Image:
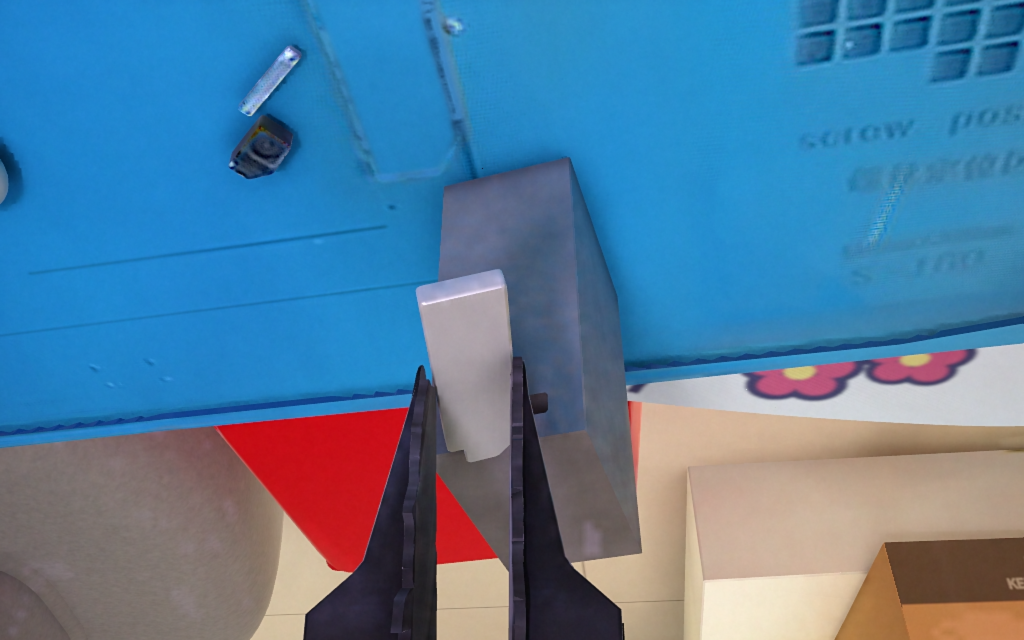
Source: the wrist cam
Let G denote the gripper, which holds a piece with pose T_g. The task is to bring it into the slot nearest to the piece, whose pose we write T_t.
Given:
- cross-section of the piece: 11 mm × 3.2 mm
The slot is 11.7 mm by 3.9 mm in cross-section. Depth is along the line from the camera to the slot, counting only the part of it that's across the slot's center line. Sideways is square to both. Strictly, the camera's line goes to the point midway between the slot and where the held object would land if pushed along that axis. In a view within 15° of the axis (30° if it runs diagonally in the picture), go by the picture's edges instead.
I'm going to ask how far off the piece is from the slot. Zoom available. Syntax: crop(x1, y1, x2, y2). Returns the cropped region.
crop(210, 260, 590, 640)
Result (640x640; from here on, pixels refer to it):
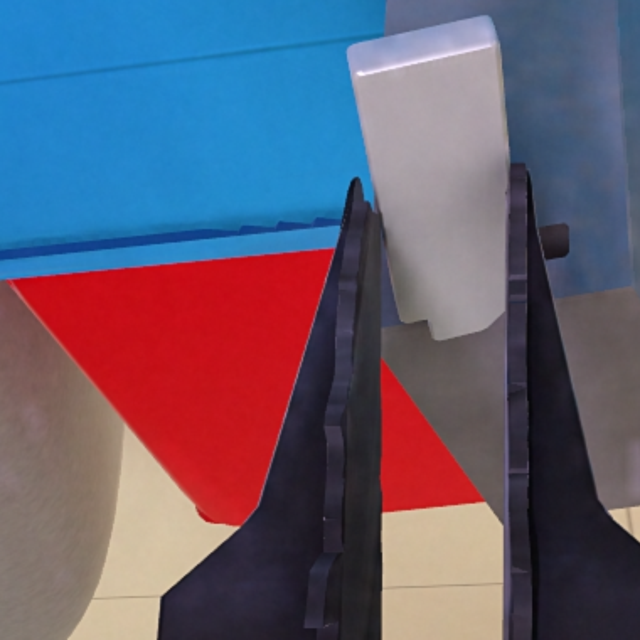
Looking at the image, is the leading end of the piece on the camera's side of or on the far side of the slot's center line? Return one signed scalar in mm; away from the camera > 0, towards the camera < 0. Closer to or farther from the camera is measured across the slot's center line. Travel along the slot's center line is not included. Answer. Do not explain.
-7.5
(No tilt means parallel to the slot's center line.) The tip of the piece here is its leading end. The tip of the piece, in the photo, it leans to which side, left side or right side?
left
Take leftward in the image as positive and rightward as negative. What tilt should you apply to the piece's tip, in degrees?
-12.9°
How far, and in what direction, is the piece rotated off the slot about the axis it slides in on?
14.1 degrees counterclockwise
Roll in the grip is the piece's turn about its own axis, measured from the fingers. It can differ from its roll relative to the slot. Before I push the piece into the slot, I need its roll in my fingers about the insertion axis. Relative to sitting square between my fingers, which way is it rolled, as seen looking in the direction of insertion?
Counterclockwise
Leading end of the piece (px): [463, 321]
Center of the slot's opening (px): [510, 249]
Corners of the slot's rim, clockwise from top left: [452, 242], [568, 221], [569, 256], [451, 276]
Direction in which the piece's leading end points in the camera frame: [0.05, 0.64, 0.76]
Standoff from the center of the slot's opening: 3.9 mm
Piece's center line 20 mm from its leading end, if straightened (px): [386, 198]
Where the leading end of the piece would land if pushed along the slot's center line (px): [476, 343]
